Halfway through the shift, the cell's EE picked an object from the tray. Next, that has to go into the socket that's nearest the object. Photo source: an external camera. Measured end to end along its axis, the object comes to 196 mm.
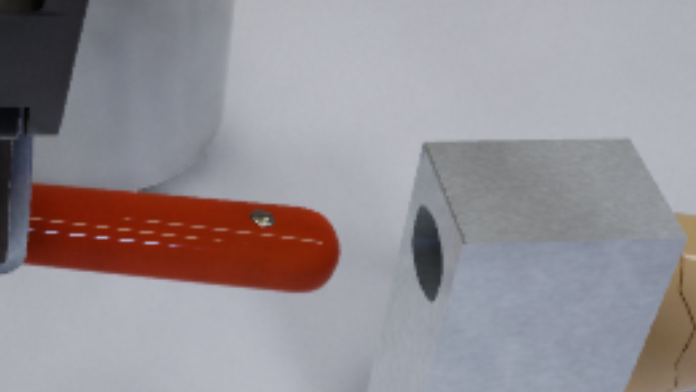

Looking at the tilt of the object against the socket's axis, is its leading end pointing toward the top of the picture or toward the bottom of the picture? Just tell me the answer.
Down

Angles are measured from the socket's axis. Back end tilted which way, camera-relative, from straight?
Toward the camera.

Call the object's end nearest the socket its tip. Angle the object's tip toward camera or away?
toward

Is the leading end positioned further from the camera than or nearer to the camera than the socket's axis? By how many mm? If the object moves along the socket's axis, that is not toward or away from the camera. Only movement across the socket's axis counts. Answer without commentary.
Further, 1.0 mm
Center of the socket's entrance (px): (426, 253)
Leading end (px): (337, 253)
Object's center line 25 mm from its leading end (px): (211, 242)
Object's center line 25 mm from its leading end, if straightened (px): (207, 256)
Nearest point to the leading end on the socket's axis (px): (338, 255)
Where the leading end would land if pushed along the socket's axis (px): (425, 251)
